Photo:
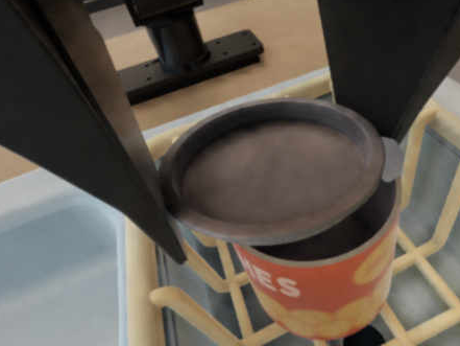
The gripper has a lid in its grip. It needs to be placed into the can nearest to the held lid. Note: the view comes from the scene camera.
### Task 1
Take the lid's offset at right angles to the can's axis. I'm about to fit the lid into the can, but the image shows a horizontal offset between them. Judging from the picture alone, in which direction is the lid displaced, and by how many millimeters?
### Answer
Left, 9.9 mm.
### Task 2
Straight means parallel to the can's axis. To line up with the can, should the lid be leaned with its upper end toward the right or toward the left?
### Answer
Its upper end should be leaned toward the left.
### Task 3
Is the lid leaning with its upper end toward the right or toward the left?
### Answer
Its upper end is leaning toward the right.
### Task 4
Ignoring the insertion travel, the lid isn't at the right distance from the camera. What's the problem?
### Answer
It's too close to the camera.
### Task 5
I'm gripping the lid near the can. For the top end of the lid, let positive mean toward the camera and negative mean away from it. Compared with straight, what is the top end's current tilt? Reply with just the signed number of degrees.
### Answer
-7
